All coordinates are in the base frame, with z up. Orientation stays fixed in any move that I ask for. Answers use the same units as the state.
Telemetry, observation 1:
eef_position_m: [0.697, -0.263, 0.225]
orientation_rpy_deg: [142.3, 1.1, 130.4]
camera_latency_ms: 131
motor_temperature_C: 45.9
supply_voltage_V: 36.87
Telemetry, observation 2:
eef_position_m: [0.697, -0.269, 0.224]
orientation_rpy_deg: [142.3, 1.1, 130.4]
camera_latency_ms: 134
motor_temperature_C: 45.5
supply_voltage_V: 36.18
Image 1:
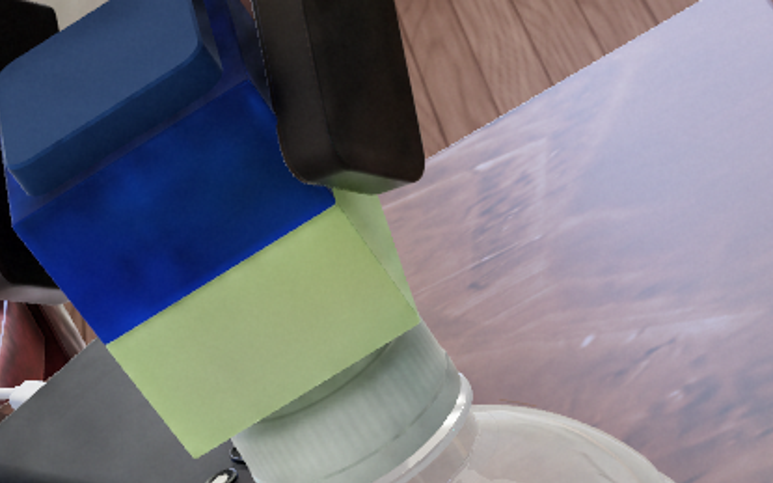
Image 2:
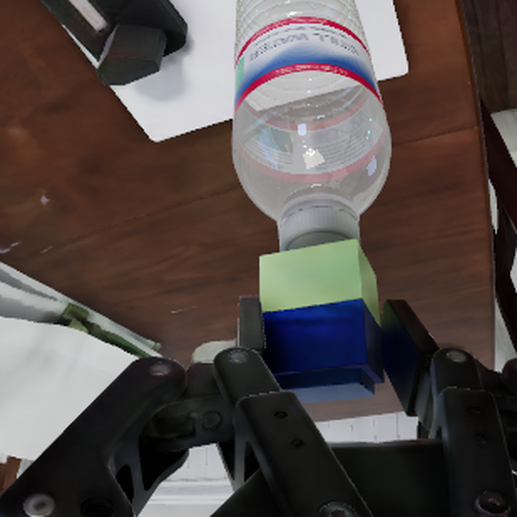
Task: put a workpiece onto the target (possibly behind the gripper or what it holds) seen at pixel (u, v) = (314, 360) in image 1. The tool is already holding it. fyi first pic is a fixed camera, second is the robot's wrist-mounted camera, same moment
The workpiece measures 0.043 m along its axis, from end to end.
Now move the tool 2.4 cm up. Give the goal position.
[0.697, -0.269, 0.248]
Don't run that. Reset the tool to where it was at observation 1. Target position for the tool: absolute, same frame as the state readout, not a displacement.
[0.697, -0.263, 0.225]
